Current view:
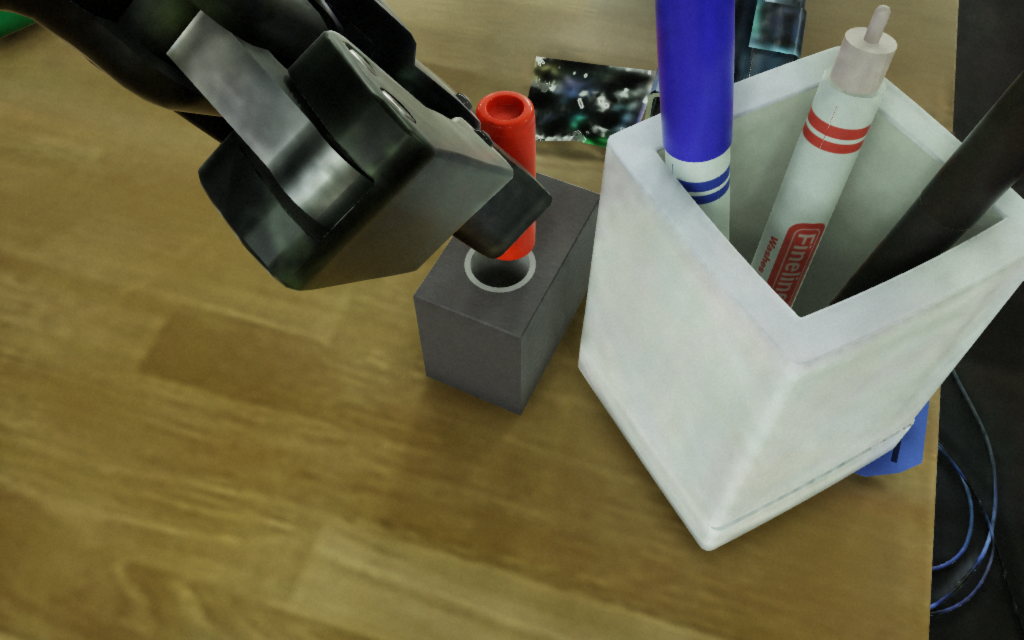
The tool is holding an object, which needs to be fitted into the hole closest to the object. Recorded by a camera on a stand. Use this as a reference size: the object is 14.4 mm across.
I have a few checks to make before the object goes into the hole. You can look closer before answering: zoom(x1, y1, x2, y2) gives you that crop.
zoom(360, 0, 660, 300)
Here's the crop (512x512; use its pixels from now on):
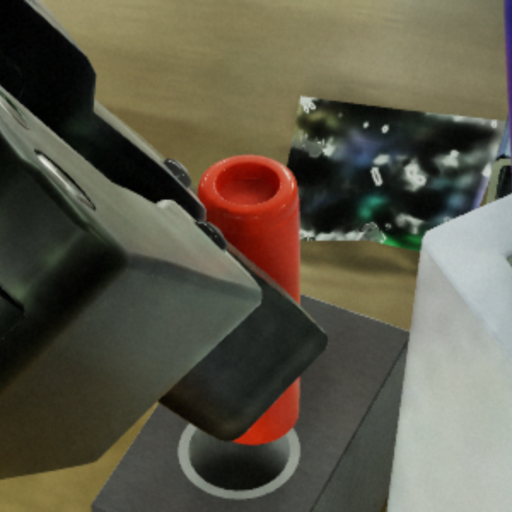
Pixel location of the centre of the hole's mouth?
(239, 449)
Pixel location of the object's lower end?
(253, 411)
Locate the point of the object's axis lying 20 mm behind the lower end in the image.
(250, 318)
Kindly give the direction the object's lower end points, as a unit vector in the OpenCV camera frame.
[0.01, 0.61, 0.79]
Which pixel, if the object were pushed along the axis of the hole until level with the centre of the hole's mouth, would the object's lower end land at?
(253, 435)
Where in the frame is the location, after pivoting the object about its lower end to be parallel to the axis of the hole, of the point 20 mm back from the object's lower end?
(252, 324)
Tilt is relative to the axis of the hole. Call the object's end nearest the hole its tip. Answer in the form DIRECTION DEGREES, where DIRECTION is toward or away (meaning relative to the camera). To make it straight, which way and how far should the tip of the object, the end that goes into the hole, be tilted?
away 3
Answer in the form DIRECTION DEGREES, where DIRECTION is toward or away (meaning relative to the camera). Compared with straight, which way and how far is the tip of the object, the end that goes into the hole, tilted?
toward 3
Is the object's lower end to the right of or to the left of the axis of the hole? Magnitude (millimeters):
2.3 mm right
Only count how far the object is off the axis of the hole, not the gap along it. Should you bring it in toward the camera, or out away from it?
In toward the camera
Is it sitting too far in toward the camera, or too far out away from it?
Too far out away from it
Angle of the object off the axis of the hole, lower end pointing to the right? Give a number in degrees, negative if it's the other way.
0
